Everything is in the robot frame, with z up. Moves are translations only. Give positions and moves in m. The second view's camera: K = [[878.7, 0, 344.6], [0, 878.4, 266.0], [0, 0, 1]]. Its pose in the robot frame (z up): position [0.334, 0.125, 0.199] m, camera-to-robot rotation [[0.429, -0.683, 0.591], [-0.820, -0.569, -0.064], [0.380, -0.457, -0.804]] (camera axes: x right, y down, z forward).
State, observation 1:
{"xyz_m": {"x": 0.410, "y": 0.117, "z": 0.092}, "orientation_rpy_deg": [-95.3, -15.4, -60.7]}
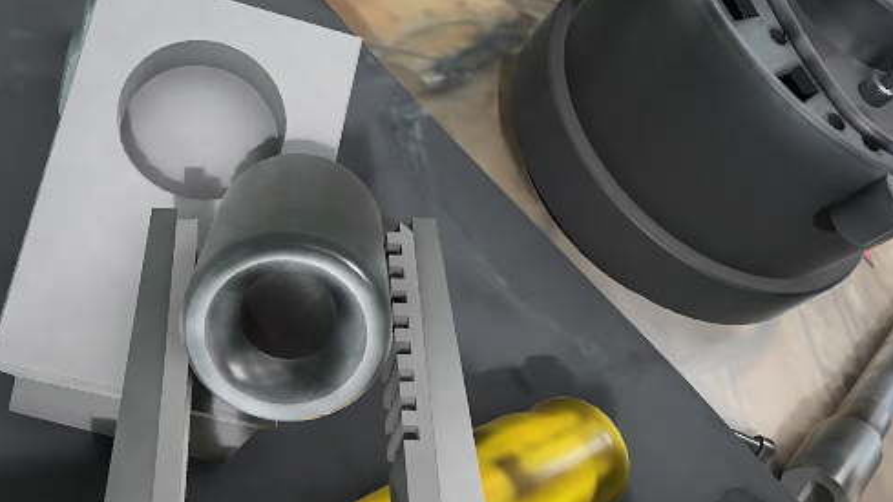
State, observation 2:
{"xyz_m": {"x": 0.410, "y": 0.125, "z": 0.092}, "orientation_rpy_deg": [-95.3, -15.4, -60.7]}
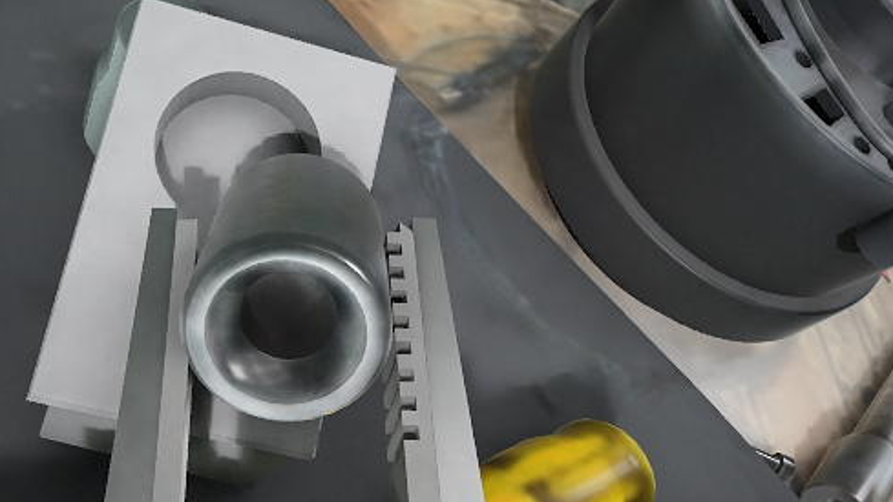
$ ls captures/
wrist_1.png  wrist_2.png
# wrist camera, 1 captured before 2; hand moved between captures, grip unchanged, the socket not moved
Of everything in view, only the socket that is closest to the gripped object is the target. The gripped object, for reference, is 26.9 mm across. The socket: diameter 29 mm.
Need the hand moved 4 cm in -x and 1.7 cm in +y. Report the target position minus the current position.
{"x": -0.040, "y": 0.017, "z": 0.000}
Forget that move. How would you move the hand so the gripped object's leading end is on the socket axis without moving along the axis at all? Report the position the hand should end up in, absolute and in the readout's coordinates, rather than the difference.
{"x": 0.418, "y": 0.142, "z": 0.095}
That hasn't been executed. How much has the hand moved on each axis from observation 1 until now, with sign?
{"x": 0.000, "y": 0.008, "z": 0.000}
